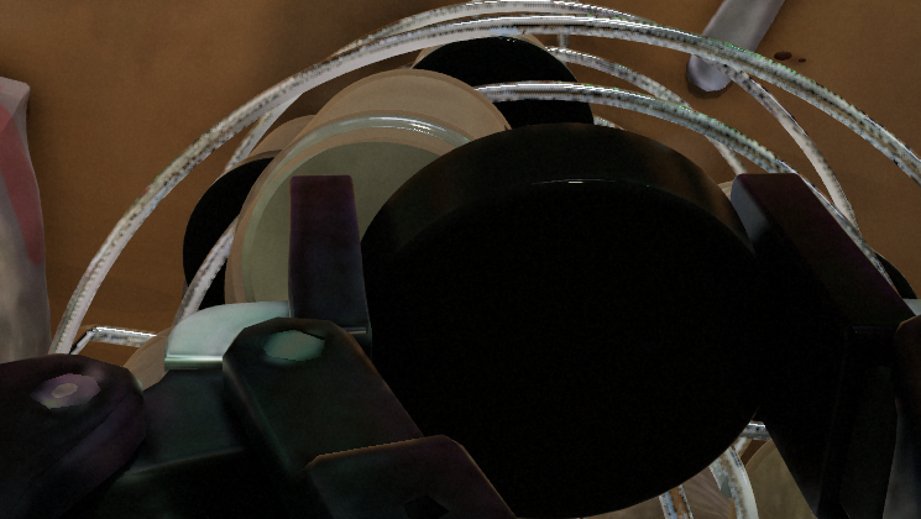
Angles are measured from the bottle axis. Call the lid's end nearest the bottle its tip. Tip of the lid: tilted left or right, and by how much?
Left by 6°
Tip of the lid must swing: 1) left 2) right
2
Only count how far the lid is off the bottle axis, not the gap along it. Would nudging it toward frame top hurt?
Yes
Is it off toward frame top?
Yes
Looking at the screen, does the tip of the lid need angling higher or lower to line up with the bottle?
Lower
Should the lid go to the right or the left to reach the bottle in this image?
The left
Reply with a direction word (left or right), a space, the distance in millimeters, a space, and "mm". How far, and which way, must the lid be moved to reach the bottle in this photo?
left 20.4 mm
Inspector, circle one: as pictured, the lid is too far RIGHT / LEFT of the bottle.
Right
